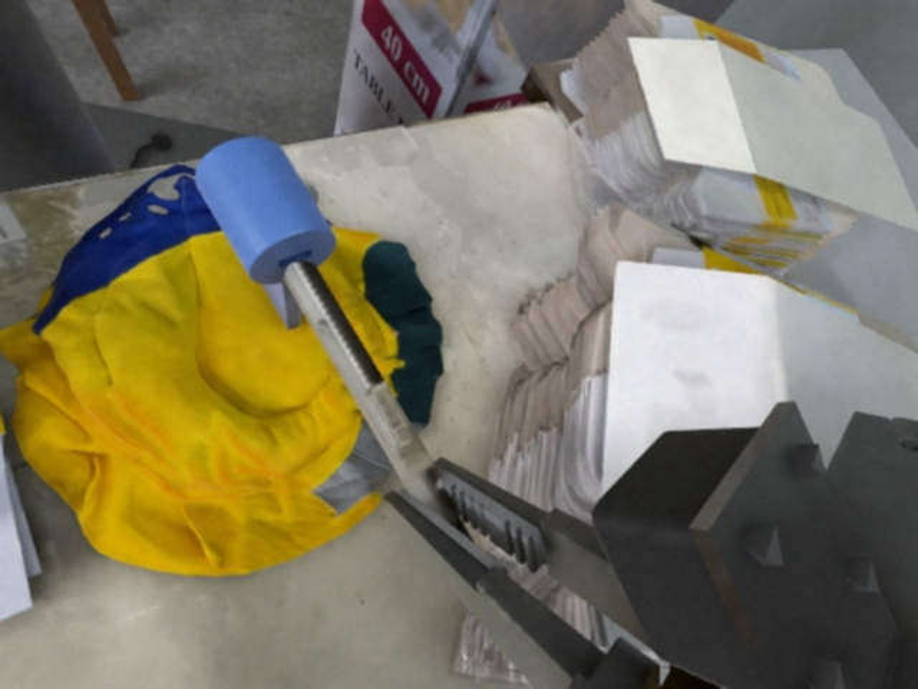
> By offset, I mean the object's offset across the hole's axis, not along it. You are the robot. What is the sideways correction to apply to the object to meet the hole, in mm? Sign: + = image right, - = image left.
+1.0 mm
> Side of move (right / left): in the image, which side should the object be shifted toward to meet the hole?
Right
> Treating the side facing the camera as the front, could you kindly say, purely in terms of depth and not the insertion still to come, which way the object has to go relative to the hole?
Toward the front
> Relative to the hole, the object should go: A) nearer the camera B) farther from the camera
A
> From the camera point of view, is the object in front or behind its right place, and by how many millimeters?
Behind, 2.8 mm
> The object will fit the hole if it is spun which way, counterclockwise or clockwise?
counterclockwise
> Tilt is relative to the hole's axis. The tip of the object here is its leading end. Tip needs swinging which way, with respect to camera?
Toward the camera.
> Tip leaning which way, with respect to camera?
Away from the camera.
